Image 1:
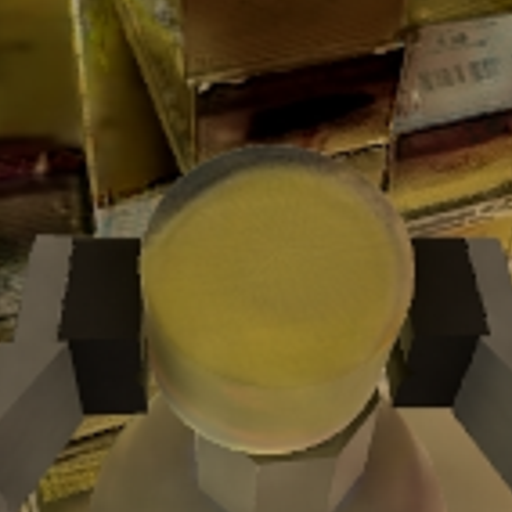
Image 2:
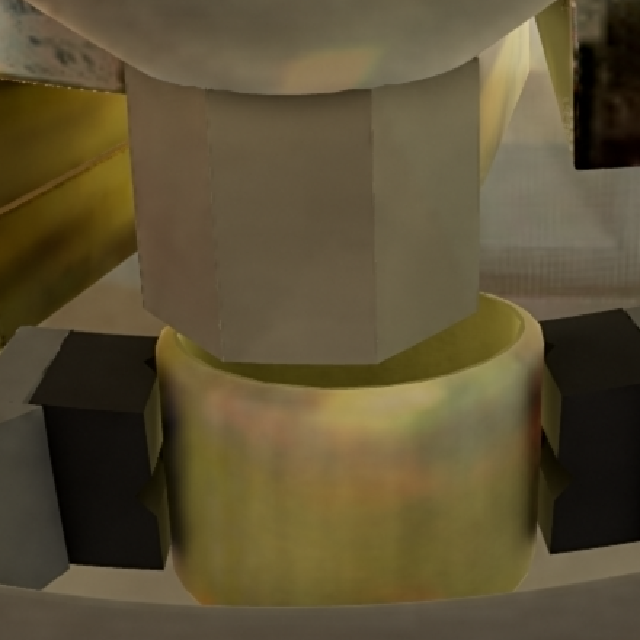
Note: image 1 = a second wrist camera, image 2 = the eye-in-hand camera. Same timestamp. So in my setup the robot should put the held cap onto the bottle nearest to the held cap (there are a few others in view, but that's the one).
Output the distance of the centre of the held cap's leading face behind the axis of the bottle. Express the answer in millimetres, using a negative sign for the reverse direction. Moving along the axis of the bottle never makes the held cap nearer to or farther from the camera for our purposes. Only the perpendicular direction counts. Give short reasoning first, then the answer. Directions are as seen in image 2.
Image 2: leading end at (349, 326), bottle at (313, 286)
Image 1: leading end at (267, 337), bottle at (285, 375)
Let g be the gap along the axis, d the offset away from image 2's camera, and s the offset to the right in image 2
s ≈ 2.9 mm
In image 2 it looks 3.9 mm out along the axis: 0.9 g - 0.45 d + 0.01 s = 3.9
In image 1 it looks 5.0 mm out along the axis: 0.54 g + 0.83 d - 0.12 s = 5.0
Solving: g = 5.7 mm, d = 2.8 mm
Answer: 2.8
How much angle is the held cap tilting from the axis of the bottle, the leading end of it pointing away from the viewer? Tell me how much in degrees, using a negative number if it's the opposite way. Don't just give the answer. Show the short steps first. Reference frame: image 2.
Leading end at (349, 326)
20 mm back along its center line: (353, 514)
If it were straight, that would be at (353, 493)
The difference has a component of 22.7 px toward the viewer
At about 6.21 px/mm, that's 22.7 / 6.21 = 3.7 mm
Its rear end leans asin(3.7 / 20) = 11° that way, so its leading end points away from the viewer
Answer: 11
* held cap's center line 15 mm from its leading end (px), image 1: (273, 288)
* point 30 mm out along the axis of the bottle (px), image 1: (300, 239)
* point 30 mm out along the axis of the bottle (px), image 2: (324, 542)
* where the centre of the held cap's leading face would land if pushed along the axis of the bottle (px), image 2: (347, 271)
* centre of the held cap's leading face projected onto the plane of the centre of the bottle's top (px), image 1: (265, 359)
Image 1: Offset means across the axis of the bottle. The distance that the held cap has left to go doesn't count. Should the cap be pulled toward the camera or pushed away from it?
pulled
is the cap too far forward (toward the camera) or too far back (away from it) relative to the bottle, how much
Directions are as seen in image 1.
too far back, 2.4 mm
